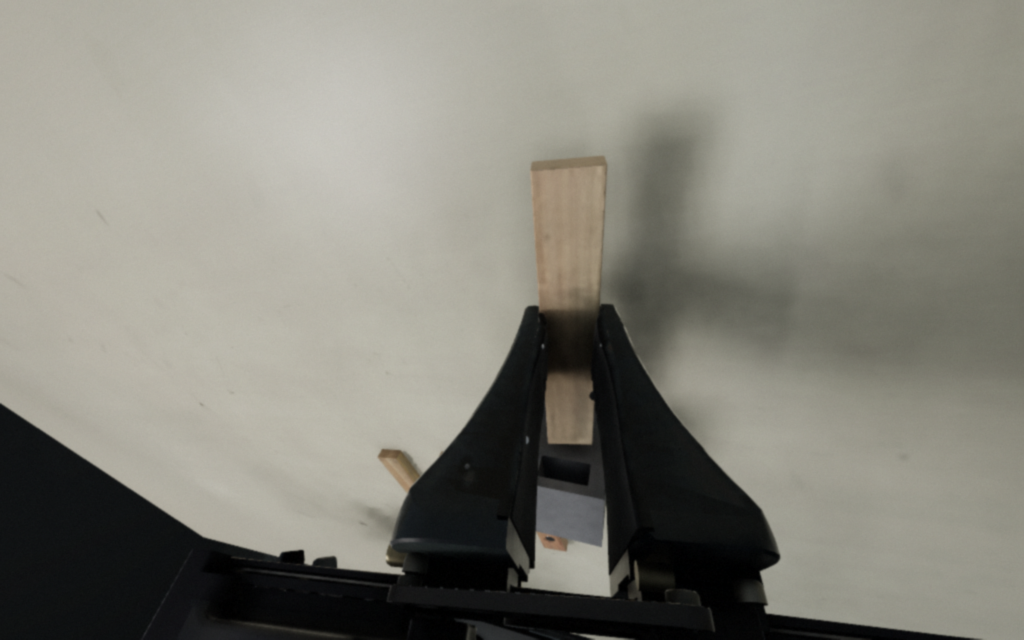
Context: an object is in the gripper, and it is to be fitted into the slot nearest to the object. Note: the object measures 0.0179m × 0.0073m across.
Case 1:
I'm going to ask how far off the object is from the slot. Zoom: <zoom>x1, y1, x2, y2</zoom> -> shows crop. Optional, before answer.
<zoom>480, 280, 710, 510</zoom>
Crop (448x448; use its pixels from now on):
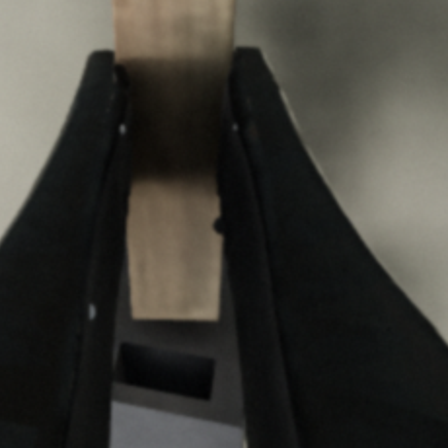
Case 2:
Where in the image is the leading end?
(174,305)
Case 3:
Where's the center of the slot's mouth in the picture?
(163,370)
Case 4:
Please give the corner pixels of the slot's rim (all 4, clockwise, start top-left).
(120,341), (215,359), (210,401), (110,381)
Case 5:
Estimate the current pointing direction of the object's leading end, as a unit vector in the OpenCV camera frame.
[0.10, 0.79, 0.60]
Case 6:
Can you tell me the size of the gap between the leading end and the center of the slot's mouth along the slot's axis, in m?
0.0048 m
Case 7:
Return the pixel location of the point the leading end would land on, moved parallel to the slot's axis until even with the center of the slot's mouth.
(175,319)
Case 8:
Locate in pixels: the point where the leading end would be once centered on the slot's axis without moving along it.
(162,357)
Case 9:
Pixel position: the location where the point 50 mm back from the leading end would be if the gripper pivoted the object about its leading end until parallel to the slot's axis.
(167,129)
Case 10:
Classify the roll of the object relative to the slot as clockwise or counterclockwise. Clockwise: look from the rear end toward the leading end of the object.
counterclockwise
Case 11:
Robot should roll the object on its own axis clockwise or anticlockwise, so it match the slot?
clockwise
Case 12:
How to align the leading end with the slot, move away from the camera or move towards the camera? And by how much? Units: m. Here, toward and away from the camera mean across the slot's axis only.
towards, 0.0120 m
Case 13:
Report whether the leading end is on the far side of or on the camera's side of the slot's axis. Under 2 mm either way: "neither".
far side
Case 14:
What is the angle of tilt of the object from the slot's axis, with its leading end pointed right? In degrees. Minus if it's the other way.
-1
